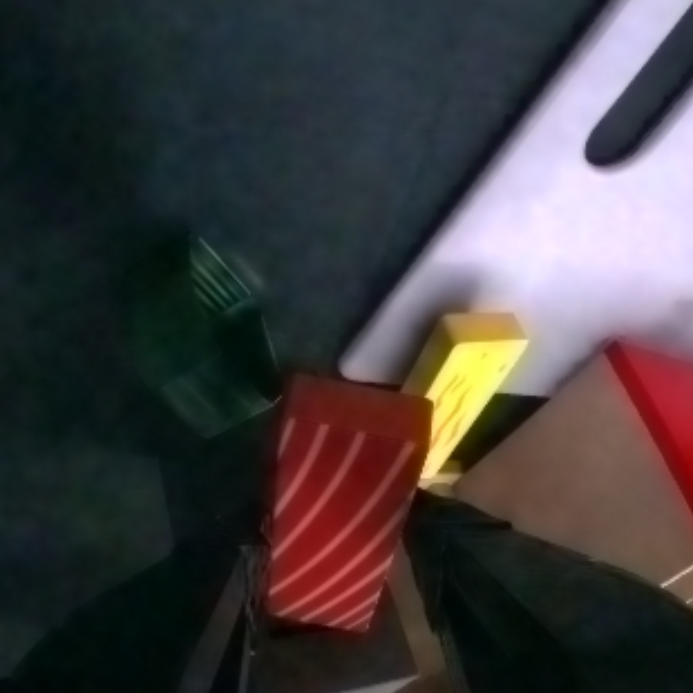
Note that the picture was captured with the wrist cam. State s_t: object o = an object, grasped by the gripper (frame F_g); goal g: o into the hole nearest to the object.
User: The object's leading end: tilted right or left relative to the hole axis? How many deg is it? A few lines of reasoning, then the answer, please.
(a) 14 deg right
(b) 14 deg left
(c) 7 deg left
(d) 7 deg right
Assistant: Leading end at [319, 605]
50 mm back along its center line: [343, 494]
If it were straight, that would be at [405, 511]
The difference has a component of 59.2 px left
At about 4.89 px/mm, that's 59.2 / 4.89 = 12.1 mm
Its tail end leans asin(12.1 / 50) = 14° that way, so its leading end points right
Answer: a

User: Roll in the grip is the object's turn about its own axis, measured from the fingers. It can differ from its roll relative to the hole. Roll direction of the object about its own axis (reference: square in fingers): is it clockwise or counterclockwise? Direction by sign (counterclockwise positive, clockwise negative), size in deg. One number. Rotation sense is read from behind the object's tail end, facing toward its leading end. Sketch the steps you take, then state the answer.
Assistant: Across its leading end, its midline runs from [270, 595] to [368, 614]
Square in the fingers, that would run from [269, 605] to [369, 604]
So it's rolled about 13° clockwise
Answer: -13

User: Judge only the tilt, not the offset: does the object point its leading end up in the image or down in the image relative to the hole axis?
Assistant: down

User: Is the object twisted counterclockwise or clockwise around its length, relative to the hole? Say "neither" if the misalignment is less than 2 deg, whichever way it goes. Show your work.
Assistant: Across its leading end, its midline runs from [270, 595] to [368, 614]
Matched to the hole, that would run from [270, 616] to [366, 593]
So it's rolled about 27° clockwise
Answer: clockwise

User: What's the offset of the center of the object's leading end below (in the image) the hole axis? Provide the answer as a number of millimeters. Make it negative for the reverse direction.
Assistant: -0.1
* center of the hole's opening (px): [312, 611]
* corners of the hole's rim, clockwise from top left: [259, 596], [351, 583], [364, 624], [270, 640]
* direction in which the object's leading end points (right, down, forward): [-0.07, 0.69, 0.72]
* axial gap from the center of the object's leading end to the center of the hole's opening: 3.8 mm
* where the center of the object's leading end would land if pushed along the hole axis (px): [314, 610]
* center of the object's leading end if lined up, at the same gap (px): [317, 605]
